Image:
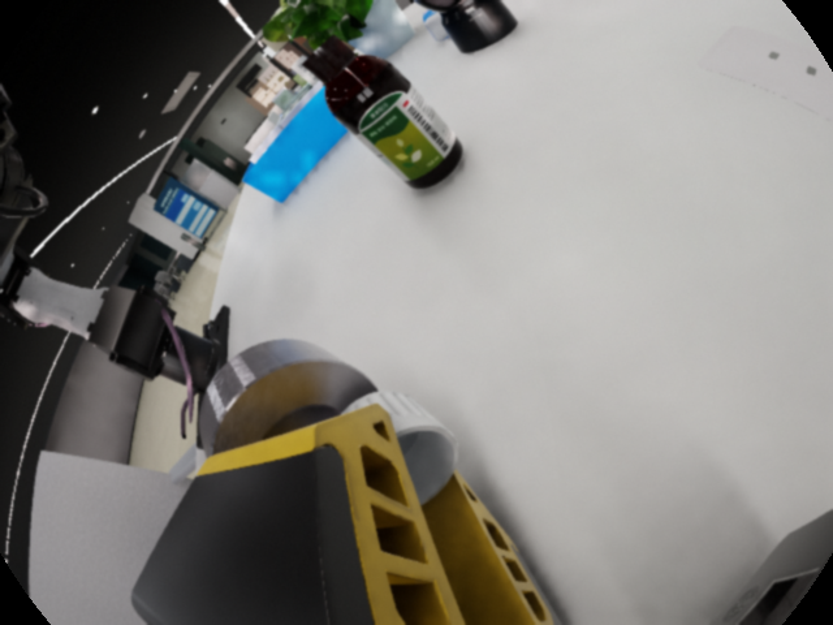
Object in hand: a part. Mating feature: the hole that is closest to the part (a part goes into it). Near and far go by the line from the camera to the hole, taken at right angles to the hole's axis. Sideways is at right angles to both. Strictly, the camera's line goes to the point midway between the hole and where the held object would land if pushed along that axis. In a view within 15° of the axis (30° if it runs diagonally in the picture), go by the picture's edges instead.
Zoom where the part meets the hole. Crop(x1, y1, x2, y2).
crop(170, 240, 520, 590)
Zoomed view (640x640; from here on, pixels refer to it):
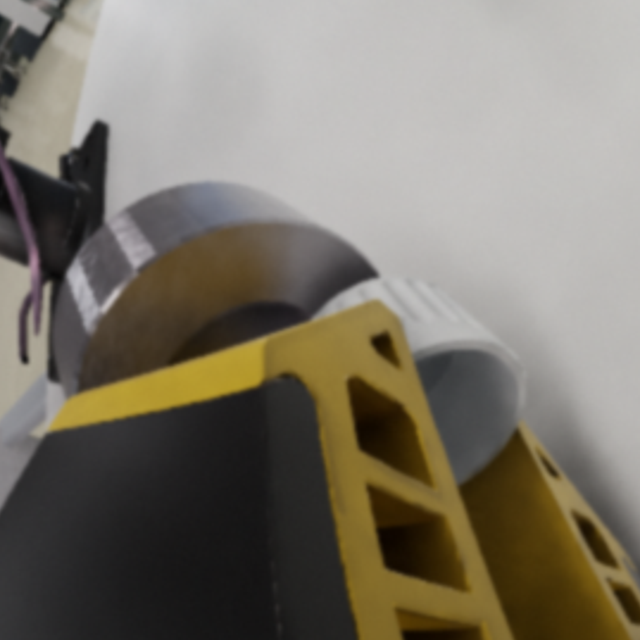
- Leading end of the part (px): [378, 352]
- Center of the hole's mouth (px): [253, 391]
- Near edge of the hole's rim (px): [188, 335]
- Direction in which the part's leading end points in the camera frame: [-0.47, -0.25, 0.85]
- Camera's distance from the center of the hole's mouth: 9.5 cm
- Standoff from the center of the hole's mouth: 4.1 mm
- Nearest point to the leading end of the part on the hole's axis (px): [265, 405]
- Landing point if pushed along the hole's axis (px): [364, 341]

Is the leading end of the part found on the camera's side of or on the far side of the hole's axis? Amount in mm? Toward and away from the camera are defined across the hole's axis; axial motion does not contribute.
Far side, 9.6 mm

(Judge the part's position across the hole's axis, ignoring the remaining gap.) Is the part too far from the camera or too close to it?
Too far from the camera, by 9.6 mm.

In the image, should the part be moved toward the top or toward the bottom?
Bottom

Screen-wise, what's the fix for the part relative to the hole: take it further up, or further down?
Take it further down on the screen.

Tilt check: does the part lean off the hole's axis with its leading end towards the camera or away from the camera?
Away

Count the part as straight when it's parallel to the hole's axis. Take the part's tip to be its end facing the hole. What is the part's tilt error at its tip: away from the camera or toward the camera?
The tip is off by 5° away from the camera.

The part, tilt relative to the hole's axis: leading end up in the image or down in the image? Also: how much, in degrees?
Up, 13 degrees

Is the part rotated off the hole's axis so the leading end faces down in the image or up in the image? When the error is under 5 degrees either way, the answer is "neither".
Up
